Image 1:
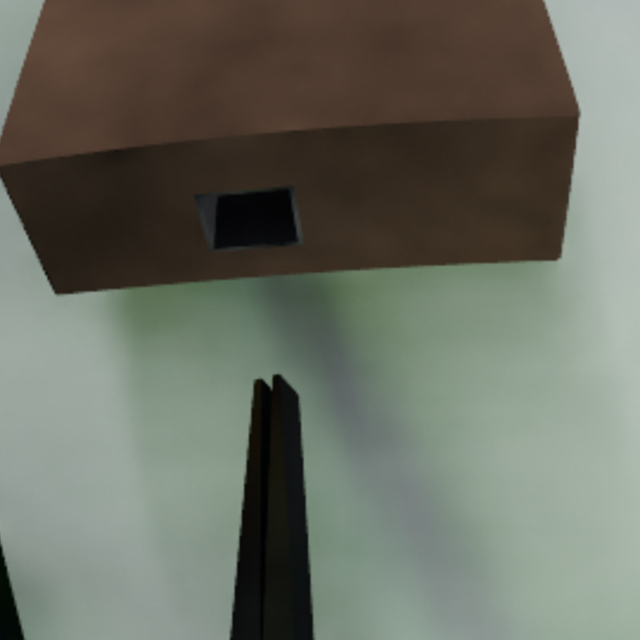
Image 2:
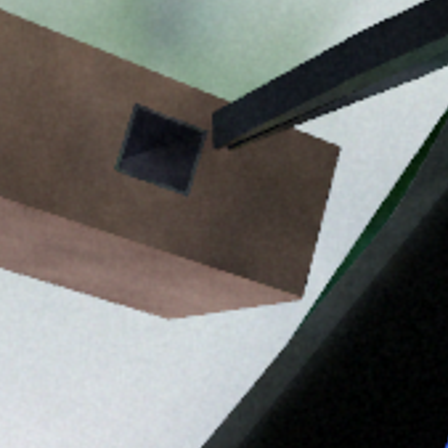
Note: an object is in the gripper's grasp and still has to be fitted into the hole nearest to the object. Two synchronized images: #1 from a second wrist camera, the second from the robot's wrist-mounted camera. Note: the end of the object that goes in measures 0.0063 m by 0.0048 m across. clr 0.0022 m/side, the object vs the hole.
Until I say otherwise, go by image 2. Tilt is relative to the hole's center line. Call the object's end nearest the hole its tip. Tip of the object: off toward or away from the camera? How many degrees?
Toward, 4°
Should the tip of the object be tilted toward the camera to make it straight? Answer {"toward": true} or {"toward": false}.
{"toward": false}
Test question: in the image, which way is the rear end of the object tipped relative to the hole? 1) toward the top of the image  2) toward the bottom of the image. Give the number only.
1
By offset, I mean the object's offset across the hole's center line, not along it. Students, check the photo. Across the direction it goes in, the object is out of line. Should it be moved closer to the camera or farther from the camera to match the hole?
Farther
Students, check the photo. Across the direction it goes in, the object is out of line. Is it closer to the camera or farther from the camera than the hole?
Closer
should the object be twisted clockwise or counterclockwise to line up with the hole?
clockwise
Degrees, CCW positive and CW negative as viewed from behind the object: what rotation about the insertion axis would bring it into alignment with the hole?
-17°
